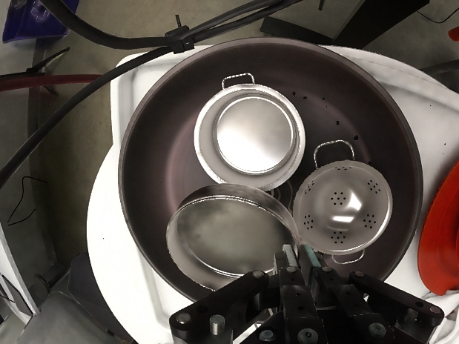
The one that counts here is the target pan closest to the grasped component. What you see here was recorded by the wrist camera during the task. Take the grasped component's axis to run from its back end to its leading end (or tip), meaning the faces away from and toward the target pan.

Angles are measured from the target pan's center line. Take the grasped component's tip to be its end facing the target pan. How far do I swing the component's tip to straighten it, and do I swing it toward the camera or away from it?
7°, away from the camera
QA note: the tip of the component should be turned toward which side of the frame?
Right
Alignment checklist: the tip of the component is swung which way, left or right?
left
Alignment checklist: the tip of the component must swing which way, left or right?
right
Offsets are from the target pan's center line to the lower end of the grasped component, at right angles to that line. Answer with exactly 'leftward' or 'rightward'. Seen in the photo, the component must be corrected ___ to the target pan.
rightward
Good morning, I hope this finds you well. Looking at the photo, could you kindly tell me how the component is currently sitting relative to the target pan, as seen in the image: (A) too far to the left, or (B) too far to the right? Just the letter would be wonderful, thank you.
A
